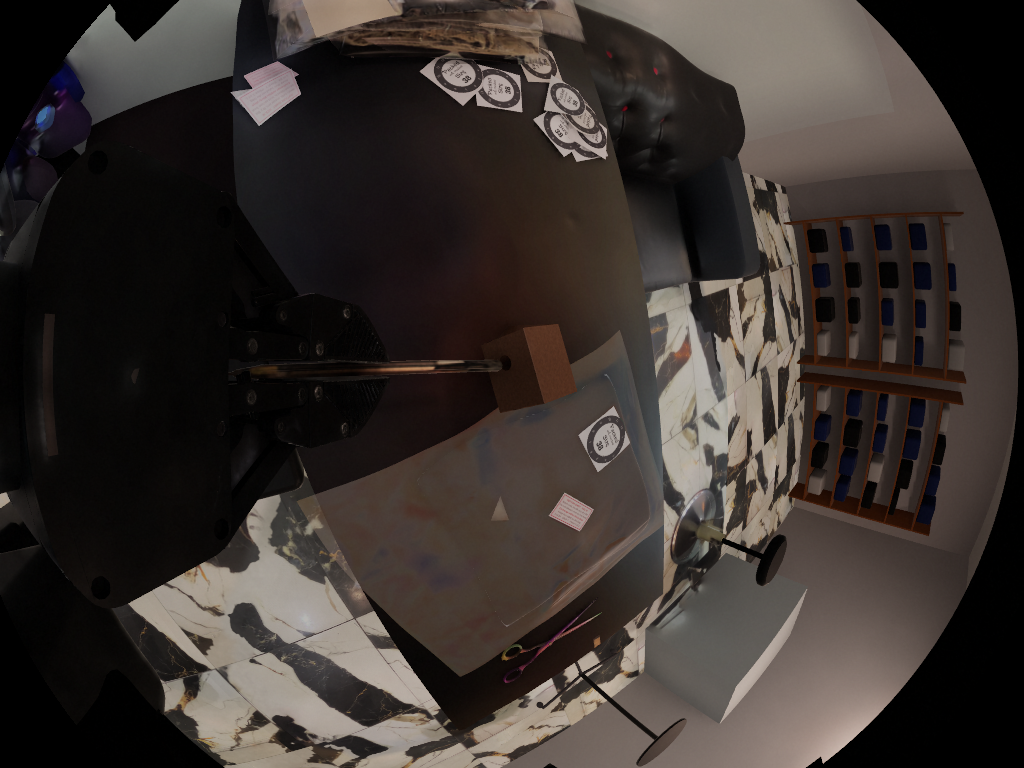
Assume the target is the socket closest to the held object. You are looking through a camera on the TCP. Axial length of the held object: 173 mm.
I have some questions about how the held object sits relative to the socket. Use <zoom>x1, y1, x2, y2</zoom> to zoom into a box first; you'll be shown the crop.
<zoom>450, 300, 550, 400</zoom>
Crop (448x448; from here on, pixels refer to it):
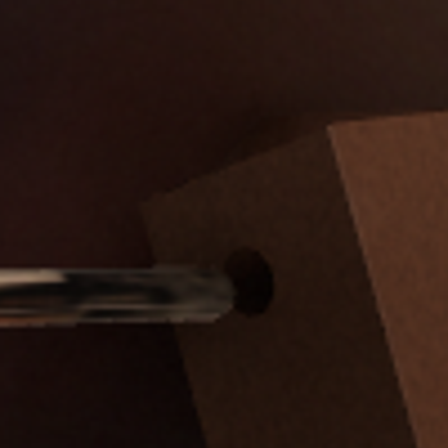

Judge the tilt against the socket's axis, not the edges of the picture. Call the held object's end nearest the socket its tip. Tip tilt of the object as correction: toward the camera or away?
As correction, the tip should be tilted 7° away from the camera.

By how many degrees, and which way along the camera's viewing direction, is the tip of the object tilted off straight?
7° toward the camera

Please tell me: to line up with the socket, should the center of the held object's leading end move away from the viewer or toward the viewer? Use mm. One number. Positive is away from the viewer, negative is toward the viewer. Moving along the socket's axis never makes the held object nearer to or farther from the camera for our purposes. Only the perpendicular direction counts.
2.5

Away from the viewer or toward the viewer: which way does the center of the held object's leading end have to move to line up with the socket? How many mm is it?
away, 2.5 mm

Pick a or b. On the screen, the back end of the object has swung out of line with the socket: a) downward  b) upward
b

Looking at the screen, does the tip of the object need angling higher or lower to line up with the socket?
Higher

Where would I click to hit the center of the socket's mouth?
(247, 281)

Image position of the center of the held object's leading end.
(224, 293)

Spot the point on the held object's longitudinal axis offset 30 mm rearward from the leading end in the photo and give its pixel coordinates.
(58, 296)

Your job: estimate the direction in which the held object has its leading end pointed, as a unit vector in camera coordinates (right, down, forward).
[0.76, -0.05, 0.65]

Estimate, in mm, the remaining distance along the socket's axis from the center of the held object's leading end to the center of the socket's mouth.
8.4 mm

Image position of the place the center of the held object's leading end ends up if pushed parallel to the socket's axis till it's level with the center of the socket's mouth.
(260, 285)

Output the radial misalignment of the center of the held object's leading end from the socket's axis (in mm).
2.6 mm
